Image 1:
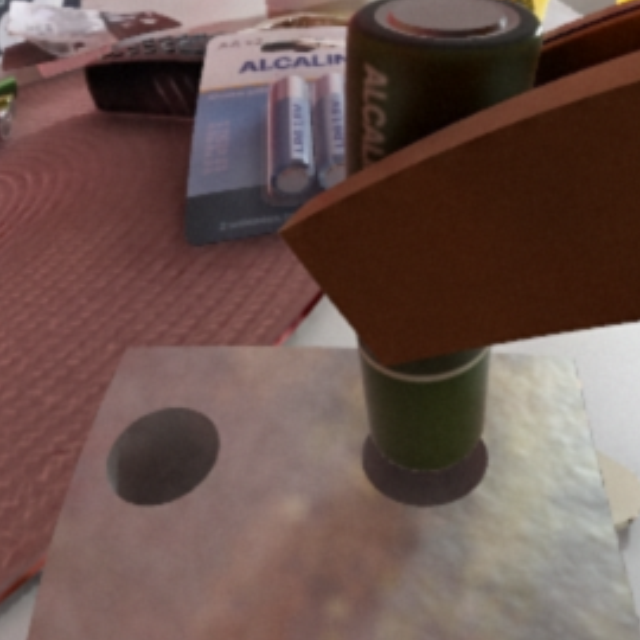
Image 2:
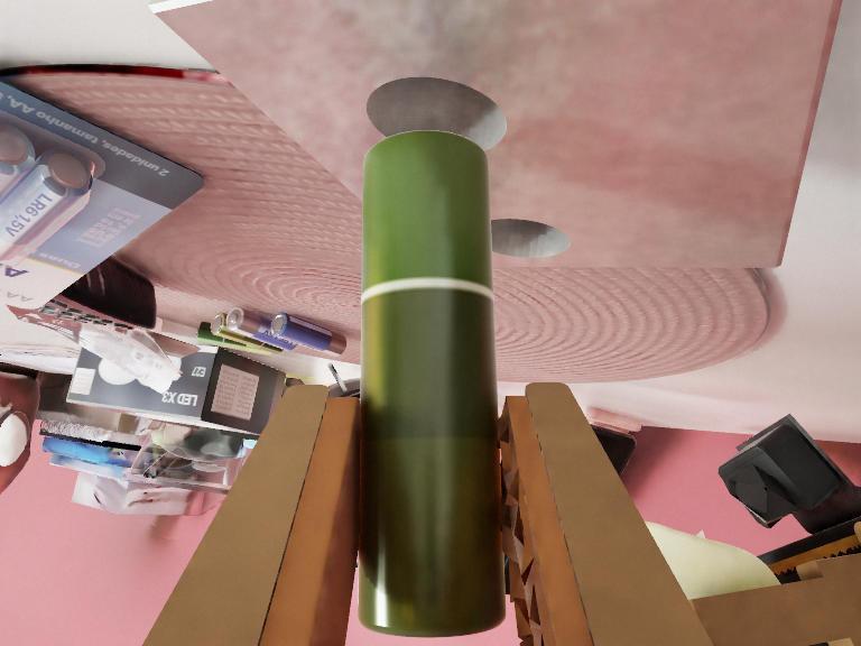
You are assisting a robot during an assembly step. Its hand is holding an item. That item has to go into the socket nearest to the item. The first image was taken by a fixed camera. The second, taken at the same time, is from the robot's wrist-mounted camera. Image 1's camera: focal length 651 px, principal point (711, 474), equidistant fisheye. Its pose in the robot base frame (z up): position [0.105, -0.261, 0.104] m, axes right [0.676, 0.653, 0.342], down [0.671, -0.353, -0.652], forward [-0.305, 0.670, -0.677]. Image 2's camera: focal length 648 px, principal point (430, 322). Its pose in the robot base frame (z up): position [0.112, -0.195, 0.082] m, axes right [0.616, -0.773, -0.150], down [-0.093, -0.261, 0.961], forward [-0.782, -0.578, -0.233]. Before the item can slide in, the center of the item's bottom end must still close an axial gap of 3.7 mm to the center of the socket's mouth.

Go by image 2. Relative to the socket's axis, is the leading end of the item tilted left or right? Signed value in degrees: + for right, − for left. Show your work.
Leading end at (425, 148)
50 mm back along its center line: (432, 622)
If it were straight, that would be at (346, 616)
The difference has a component of 85.0 px right
At about 10.41 px/mm, that's 85.0 / 10.41 = 8.2 mm
Its rear end leans asin(8.2 / 50) = 9° that way, so its leading end points left
Answer: -9

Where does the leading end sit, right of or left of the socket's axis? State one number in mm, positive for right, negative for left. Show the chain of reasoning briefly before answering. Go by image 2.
Leading end at (425, 148), socket at (436, 120)
Gap along the axis ≈ 3.7 mm
Pushed straight in, it lands at (430, 120)
Its miss has a component of 5.7 px left
Scale that way ≈ 8.68 px/mm
Offset = 5.7 / 8.68 = 0.7 mm
Answer: -0.7

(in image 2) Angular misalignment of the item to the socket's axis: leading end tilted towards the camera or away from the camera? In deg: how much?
away, 1°
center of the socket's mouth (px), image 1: (424, 454)
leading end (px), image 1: (427, 430)
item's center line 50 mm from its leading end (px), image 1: (447, 13)
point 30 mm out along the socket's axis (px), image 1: (442, 242)
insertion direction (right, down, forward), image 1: [-0.34, 0.65, 0.68]
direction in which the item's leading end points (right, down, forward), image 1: [-0.33, 0.53, 0.78]
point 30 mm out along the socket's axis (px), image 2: (393, 375)
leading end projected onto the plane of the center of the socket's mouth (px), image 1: (426, 451)
